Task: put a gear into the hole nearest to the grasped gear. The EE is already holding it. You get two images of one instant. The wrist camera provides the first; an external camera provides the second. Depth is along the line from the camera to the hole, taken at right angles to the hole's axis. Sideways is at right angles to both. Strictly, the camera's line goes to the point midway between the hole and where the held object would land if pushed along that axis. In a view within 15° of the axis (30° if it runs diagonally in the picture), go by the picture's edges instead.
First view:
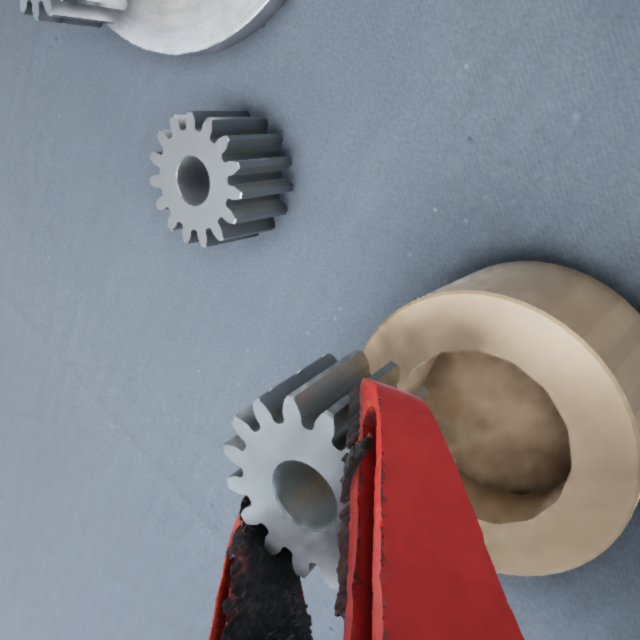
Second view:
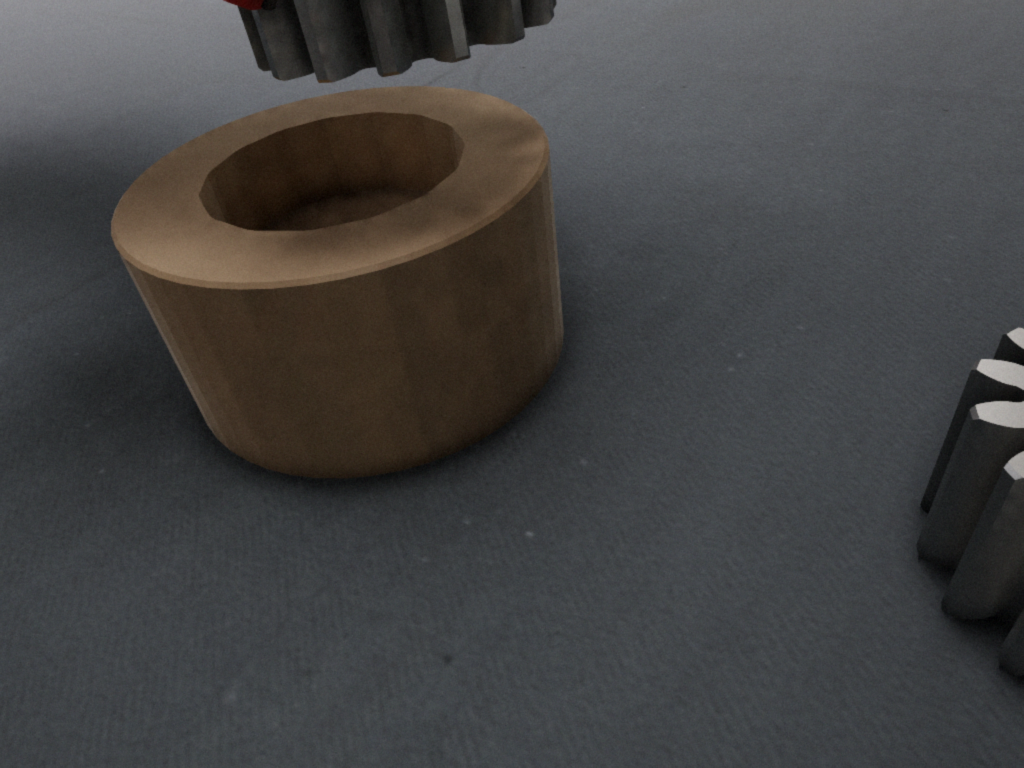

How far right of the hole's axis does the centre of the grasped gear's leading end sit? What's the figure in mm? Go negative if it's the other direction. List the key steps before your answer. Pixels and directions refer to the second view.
Leading end at (408, 35), hole at (333, 164)
Gap along the axis ≈ 19.7 mm
Pushed straight in, it lands at (433, 166)
Its miss has a component of 96.7 px right
Scale that way ≈ 6.24 px/mm
Offset = 96.7 / 6.24 = 15.5 mm
So: 15.5
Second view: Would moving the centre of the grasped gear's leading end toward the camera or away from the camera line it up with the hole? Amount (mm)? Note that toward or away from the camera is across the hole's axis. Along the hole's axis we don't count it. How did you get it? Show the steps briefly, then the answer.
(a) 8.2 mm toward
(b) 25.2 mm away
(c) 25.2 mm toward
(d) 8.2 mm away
The second view: leading end at (408, 35), hole at (333, 164)
The first view: leading end at (368, 437), hole at (475, 438)
Let g be the gap along the axis, d the offset away from the second view's camera, and s the offset to the right in the second view
s ≈ 15.5 mm
In the second view it looks 14.7 mm out along the axis: 0.93 g + 0.38 d - 0.02 s = 14.7
In the first view it looks -16.0 mm across the axis (down is positive): 0.8 d - 0.61 s = -16.0
Solving: g = 19.5 mm, d = -8.2 mm
So: d
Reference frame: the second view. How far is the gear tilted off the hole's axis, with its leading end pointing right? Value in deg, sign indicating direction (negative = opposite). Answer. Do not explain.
2
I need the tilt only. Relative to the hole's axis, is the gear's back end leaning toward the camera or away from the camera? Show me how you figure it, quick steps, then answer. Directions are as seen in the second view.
If it were straight, the gear would be seen about 75° from end-on
It's seen about 79° from end-on
Its back end leans 79 - 75 = 4° away from the camera, so its leading end points toward the camera
So: away
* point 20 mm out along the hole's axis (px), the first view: (436, 475)
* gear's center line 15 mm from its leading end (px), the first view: (332, 470)
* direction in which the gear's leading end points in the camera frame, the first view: [0.56, -0.31, 0.77]
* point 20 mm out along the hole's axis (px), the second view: (297, 36)
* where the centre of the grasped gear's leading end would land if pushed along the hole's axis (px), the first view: (411, 406)
